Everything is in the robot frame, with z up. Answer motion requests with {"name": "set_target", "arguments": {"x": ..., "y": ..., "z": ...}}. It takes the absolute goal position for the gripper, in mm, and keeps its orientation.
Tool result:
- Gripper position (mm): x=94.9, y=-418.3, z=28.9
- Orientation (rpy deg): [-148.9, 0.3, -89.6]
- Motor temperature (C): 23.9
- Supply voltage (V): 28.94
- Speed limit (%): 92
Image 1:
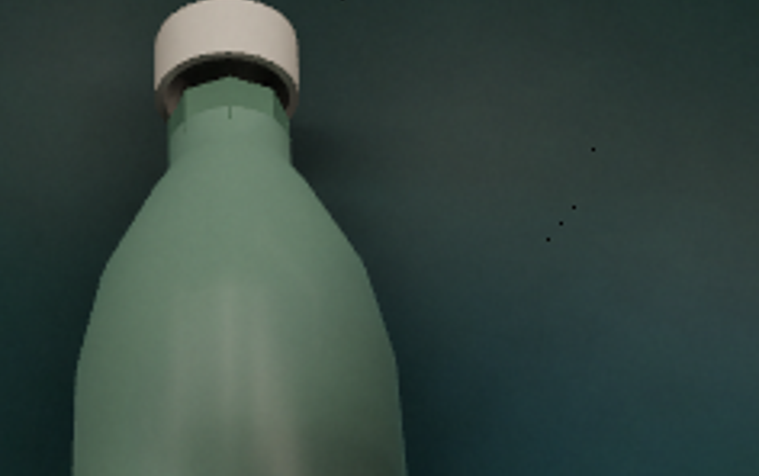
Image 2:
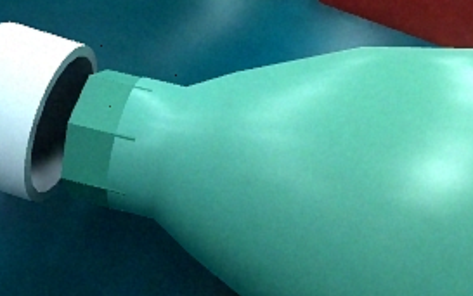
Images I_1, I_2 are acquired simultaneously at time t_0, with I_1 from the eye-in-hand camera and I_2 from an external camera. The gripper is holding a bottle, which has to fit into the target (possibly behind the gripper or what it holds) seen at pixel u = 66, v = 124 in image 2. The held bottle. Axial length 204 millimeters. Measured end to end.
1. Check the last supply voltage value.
28.94 V
